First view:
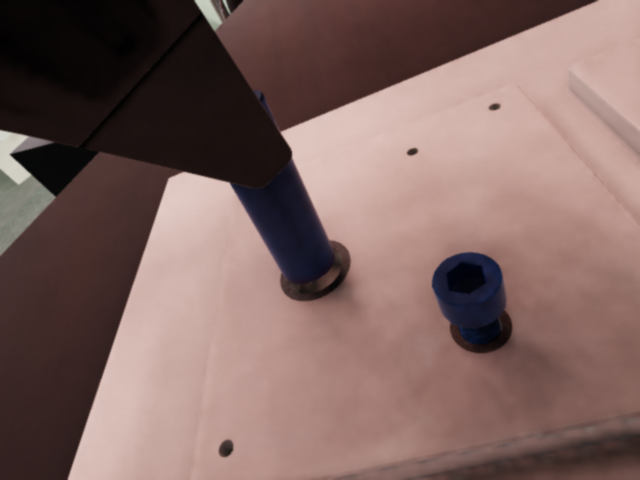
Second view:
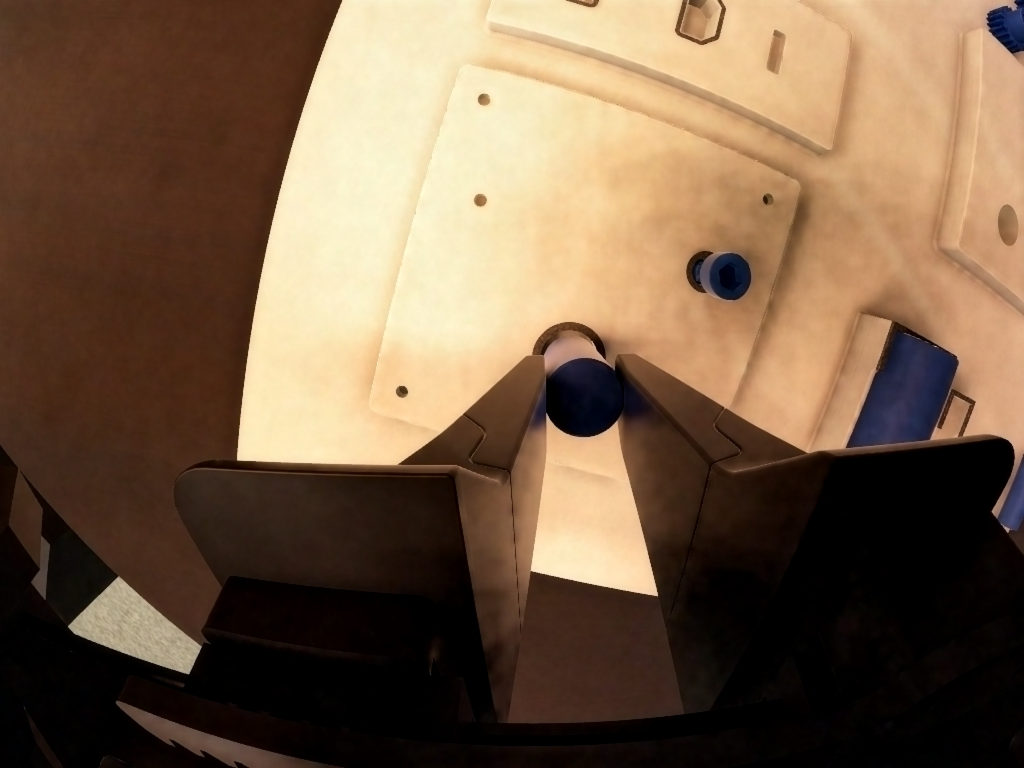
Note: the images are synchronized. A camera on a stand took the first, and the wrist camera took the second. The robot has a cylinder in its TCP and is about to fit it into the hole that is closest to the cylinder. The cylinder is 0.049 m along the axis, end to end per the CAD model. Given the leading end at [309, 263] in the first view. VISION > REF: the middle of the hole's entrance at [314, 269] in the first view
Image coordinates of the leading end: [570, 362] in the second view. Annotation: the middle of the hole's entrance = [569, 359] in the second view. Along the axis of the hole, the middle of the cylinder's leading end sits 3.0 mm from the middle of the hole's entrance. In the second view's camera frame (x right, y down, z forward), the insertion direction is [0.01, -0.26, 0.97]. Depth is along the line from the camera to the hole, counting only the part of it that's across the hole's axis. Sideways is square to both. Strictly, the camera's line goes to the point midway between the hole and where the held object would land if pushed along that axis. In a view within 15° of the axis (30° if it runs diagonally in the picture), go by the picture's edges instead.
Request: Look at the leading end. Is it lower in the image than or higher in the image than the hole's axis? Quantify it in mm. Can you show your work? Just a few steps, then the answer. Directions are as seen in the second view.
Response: Leading end at [570, 362], hole at [569, 359]
Gap along the axis ≈ 3.0 mm
Pushed straight in, it lands at [569, 360]
Its miss has a component of 1.5 px down in the image
Scale that way ≈ 3.31 px/mm
Offset = 1.5 / 3.31 = 0.5 mm
=> lower, 0.5 mm

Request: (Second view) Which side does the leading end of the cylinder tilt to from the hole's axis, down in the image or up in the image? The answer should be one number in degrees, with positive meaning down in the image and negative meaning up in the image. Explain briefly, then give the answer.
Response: Leading end at [570, 362]
30 mm back along its center line: [578, 381]
If it were straight, that would be at [583, 390]
The difference has a component of 9.8 px up in the image
At about 4.17 px/mm, that's 9.8 / 4.17 = 2.4 mm
Its back end leans asin(2.4 / 30) = 5° that way, so its leading end points down in the image
=> 5
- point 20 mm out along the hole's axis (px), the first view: [283, 222]
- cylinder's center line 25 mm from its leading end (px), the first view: [274, 195]
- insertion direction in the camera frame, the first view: [0.39, 0.65, 0.65]
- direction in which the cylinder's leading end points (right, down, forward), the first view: [0.33, 0.71, 0.62]
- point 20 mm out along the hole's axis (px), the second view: [576, 375]
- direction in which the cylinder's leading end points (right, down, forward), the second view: [0.05, -0.18, 0.98]
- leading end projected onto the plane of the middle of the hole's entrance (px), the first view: [313, 270]

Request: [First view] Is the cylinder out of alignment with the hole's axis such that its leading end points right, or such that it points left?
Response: left

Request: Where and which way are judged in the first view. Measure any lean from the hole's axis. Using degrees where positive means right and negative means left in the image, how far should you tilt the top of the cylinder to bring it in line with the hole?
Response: -5°

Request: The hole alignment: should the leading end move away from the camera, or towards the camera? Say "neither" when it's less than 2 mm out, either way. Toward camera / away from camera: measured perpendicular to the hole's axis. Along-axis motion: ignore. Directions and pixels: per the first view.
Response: neither
